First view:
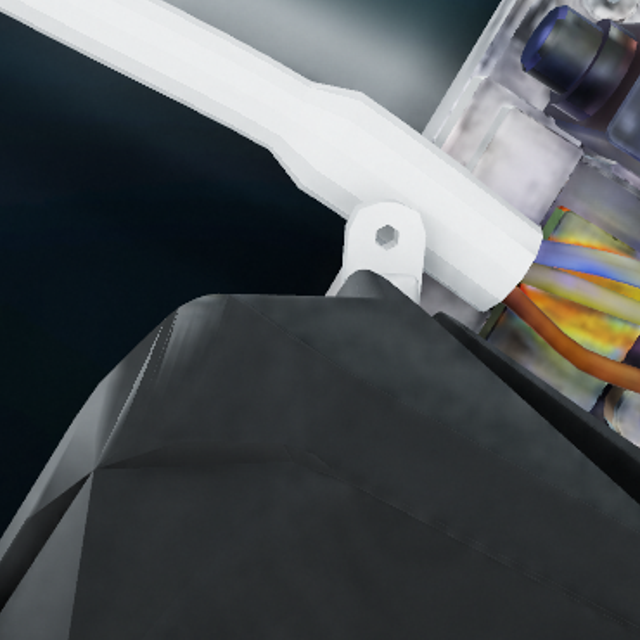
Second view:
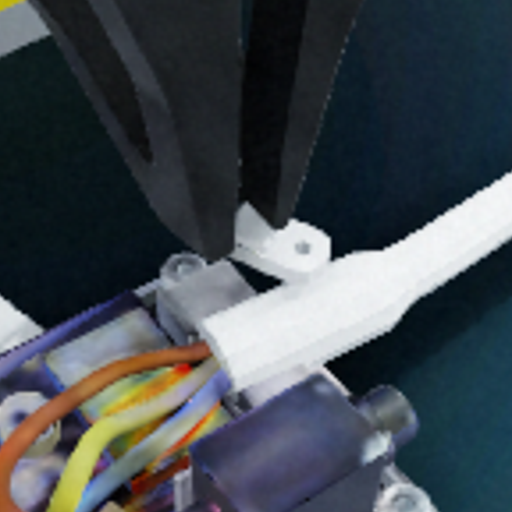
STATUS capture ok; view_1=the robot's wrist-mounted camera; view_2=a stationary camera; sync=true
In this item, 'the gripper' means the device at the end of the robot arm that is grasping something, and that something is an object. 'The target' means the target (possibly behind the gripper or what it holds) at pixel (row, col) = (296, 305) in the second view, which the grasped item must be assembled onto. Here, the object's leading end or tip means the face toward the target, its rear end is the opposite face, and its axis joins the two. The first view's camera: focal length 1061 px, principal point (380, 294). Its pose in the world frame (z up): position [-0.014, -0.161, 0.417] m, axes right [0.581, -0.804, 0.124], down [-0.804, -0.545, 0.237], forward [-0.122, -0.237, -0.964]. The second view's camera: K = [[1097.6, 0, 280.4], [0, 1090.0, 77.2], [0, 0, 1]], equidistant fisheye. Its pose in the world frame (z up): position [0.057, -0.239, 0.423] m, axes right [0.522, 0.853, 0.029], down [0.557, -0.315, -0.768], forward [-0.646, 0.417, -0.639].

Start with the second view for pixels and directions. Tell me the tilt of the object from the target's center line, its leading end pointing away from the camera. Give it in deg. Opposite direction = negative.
+2
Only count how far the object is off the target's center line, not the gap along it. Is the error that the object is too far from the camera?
Yes
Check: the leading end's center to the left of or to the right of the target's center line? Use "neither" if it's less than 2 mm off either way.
left
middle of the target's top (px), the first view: (421, 206)
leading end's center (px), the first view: (377, 298)
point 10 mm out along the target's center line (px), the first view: (438, 223)
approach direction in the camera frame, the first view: [-0.12, -0.24, 0.96]
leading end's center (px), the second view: (255, 242)
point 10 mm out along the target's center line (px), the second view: (309, 247)
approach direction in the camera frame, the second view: [-0.03, 0.77, 0.64]
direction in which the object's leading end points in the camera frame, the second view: [-0.04, 0.75, 0.66]
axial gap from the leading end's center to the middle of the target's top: 2 mm
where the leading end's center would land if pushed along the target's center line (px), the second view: (255, 250)
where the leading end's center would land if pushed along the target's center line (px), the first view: (375, 295)
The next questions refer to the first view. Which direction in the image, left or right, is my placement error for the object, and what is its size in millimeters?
Left, 5 mm
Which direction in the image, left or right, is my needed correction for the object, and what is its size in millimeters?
Right, 5 mm
